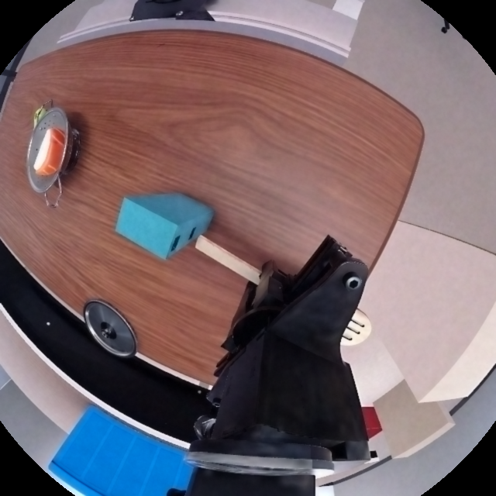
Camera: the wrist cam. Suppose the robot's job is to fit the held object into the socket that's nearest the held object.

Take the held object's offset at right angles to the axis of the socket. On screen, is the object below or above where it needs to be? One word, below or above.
below

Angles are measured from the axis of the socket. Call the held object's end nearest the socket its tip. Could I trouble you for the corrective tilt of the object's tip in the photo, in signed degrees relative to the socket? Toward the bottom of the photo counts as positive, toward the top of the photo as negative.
+4.2°
